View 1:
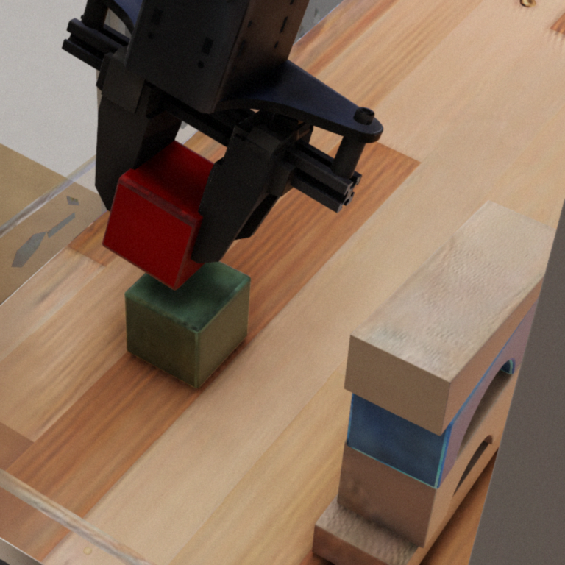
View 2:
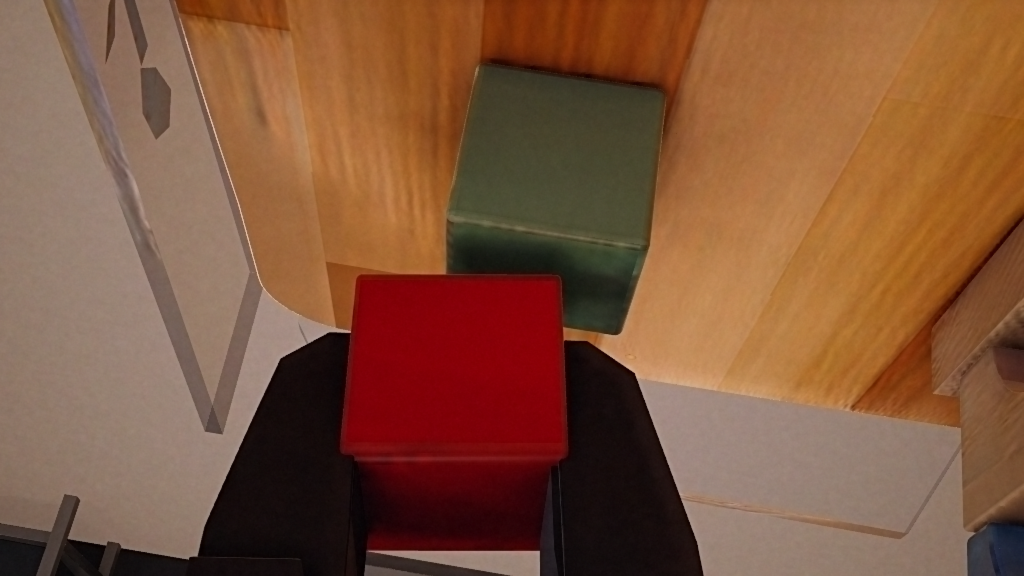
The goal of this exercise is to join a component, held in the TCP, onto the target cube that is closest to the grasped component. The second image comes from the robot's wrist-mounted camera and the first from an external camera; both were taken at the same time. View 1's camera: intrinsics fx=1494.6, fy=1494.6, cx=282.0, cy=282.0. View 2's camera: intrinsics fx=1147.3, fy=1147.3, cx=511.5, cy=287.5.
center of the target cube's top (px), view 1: x=188, y=284
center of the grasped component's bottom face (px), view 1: x=162, y=247
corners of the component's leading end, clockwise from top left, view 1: x=100, y=247, x=152, y=203, x=223, y=246, x=174, y=293
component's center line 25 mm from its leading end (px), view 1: x=180, y=188
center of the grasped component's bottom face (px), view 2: x=460, y=330
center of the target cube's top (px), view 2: x=539, y=282
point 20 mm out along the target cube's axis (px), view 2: x=519, y=402
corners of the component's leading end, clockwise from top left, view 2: x=356, y=268, x=561, y=269, x=551, y=383, x=373, y=383
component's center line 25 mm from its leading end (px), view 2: x=457, y=483
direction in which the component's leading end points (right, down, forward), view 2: [-0.01, -0.81, 0.59]
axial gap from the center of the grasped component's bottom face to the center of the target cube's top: 10.3 mm
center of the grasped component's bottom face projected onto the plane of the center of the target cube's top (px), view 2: x=472, y=270
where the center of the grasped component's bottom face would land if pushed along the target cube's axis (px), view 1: x=162, y=269
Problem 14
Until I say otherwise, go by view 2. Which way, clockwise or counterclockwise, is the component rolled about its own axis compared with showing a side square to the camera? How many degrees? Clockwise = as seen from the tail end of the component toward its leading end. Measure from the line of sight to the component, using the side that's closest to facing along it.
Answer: counterclockwise, 2°
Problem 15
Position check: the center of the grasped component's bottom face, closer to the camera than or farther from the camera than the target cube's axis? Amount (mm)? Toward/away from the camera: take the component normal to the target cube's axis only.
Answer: 0.0 mm
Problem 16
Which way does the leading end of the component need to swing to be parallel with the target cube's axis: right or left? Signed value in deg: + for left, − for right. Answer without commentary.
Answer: -8
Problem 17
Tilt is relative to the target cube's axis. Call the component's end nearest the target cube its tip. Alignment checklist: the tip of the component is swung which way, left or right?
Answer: left
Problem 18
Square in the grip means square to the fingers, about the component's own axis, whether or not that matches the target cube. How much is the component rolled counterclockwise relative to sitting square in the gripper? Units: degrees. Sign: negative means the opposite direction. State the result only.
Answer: 1
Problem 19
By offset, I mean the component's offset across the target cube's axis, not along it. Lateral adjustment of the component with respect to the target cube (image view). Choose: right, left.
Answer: Right
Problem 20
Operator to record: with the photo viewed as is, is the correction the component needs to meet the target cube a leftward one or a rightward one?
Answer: Rightward
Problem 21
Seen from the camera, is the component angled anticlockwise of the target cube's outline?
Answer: Yes
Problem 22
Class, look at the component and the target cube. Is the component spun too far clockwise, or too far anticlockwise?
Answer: anticlockwise
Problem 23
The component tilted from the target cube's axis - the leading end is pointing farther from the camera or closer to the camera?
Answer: farther
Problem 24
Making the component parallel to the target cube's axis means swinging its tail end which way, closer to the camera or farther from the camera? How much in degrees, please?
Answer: farther, 9°
